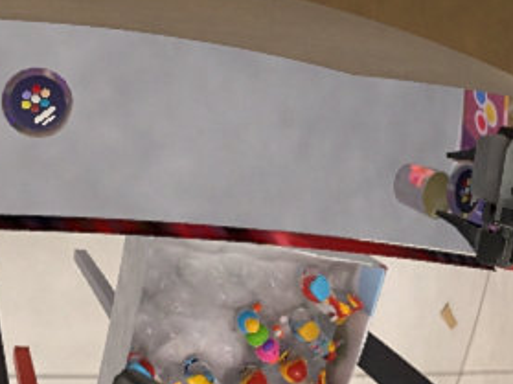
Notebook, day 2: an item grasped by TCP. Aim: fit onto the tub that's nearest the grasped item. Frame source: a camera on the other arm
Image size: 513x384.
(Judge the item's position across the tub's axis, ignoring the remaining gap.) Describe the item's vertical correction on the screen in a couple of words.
Move it down

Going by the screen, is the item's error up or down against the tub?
The error is up on the screen.

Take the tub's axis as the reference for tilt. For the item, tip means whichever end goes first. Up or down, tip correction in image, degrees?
Up 4.6°
